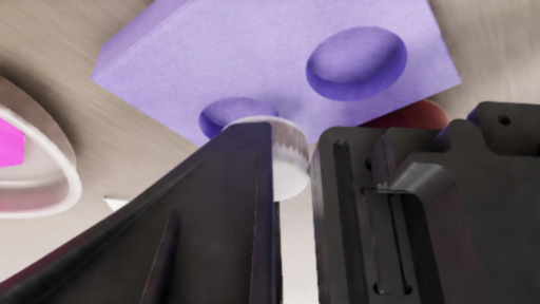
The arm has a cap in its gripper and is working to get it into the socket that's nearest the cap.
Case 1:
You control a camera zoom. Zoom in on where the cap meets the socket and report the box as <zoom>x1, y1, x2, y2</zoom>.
<zoom>140, 0, 390, 250</zoom>
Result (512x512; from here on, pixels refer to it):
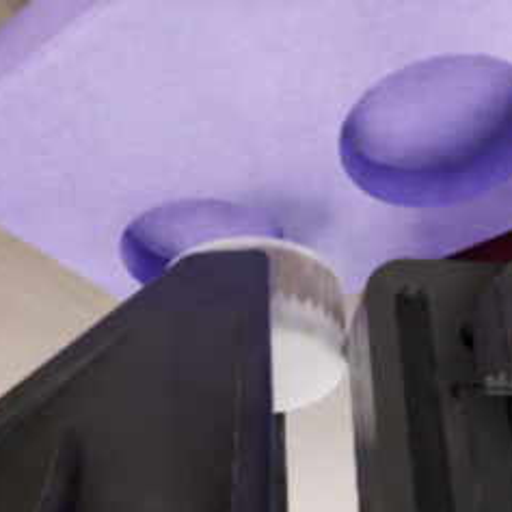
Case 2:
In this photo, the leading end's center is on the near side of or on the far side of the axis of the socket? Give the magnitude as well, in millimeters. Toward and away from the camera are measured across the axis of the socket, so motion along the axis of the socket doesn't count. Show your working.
Leading end at (251, 294), socket at (204, 255)
Gap along the axis ≈ 13.7 mm
Pushed straight in, it lands at (251, 230)
Its miss has a component of 27.0 px to the near side
Scale that way ≈ 3.52 px/mm
Offset = 27.0 / 3.52 = 7.7 mm
Answer: near side, 7.7 mm
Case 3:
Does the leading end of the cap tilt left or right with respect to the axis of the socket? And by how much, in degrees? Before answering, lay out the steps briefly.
Leading end at (251, 294)
10 mm back along its center line: (250, 346)
If it were straight, that would be at (252, 346)
The difference has a component of 1.1 px left
At about 6.36 px/mm, that's 1.1 / 6.36 = 0.2 mm
Its tail end leans asin(0.2 / 10) = 1° that way, so its leading end points right
Answer: right, 1°
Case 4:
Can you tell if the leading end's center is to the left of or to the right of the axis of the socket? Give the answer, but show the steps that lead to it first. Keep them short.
Leading end at (251, 294), socket at (204, 255)
Gap along the axis ≈ 13.7 mm
Pushed straight in, it lands at (251, 230)
Its miss has a component of 46.2 px right
Scale that way ≈ 5.59 px/mm
Offset = 46.2 / 5.59 = 8.3 mm
Answer: right
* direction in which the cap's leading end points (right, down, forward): [0.01, -0.83, 0.56]
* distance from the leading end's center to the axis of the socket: 11.3 mm
